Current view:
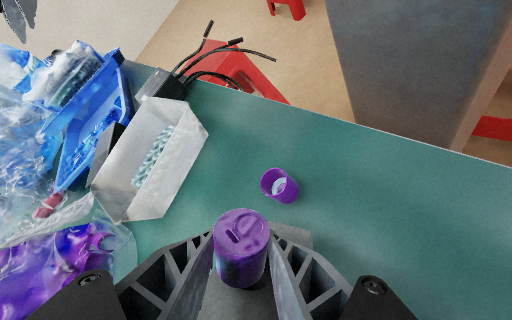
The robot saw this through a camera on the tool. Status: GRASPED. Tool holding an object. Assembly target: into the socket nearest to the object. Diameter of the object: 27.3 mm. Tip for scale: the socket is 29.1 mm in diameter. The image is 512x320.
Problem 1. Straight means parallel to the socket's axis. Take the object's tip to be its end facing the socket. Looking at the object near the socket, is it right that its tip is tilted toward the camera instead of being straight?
No

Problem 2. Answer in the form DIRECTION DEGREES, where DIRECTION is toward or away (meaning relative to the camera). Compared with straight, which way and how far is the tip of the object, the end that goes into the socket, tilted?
away 12

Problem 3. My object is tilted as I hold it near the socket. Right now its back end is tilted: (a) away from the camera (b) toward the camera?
b

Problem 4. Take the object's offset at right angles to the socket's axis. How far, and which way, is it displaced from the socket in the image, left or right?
6.6 mm left

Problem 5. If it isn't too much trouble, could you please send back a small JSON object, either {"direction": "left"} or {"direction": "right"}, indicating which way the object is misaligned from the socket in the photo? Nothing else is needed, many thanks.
{"direction": "left"}

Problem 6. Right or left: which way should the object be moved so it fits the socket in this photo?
right

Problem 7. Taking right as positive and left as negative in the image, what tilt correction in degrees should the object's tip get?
9°
